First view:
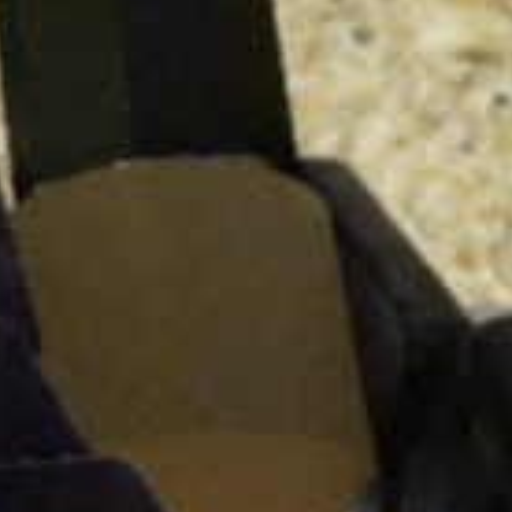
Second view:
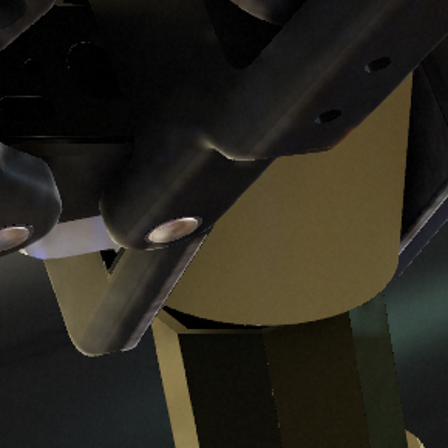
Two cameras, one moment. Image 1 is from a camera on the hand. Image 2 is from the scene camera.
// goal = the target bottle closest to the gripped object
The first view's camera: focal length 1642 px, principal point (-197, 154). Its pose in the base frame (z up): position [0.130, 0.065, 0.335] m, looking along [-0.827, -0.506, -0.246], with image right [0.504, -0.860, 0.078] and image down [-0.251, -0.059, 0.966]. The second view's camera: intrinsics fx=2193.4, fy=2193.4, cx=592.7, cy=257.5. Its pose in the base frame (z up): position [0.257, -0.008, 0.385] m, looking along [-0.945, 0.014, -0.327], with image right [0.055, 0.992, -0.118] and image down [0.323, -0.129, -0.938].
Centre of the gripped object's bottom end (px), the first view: (154, 240)
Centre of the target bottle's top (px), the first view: (153, 191)
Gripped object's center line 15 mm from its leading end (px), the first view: (172, 387)
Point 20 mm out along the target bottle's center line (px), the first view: (181, 402)
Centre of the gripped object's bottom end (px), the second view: (258, 252)
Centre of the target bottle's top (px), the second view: (265, 292)
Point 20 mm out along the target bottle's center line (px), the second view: (235, 126)
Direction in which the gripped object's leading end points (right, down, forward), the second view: [-0.11, 0.85, 0.51]
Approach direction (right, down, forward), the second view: [0.12, 0.94, 0.33]
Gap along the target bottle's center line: 5 mm
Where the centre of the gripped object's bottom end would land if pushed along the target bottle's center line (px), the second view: (265, 290)
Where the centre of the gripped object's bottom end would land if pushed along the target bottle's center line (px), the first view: (148, 193)

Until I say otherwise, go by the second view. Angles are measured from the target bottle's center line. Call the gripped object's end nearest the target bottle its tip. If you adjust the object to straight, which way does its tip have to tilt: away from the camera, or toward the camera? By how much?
Toward the camera, 14 degrees

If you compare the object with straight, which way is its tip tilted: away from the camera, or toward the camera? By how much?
Away from the camera, 14 degrees

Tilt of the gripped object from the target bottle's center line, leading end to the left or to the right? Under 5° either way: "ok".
Left

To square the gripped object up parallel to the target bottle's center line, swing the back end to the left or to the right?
Left

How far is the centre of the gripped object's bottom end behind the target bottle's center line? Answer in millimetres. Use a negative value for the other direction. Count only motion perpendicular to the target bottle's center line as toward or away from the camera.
1

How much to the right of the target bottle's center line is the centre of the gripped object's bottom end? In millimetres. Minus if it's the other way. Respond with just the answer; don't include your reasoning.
0
